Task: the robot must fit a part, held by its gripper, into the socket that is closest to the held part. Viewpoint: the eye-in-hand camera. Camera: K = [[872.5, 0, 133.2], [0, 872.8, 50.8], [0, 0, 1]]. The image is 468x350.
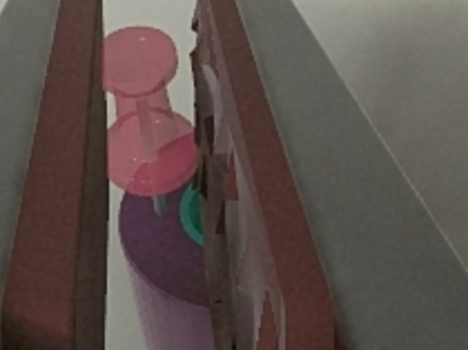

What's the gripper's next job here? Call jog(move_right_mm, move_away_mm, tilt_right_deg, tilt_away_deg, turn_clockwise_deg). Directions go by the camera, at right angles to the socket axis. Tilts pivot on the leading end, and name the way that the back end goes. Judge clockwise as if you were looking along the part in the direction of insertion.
jog(7.4, 2.9, 0, 4, 0)
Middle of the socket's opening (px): (235, 207)
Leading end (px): (163, 223)
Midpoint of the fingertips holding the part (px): (147, 82)
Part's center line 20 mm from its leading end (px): (139, 84)
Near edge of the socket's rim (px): (241, 245)
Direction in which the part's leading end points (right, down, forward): [0.12, 0.71, 0.69]
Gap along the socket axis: 3 mm
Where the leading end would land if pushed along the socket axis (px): (165, 239)
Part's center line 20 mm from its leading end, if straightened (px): (136, 73)
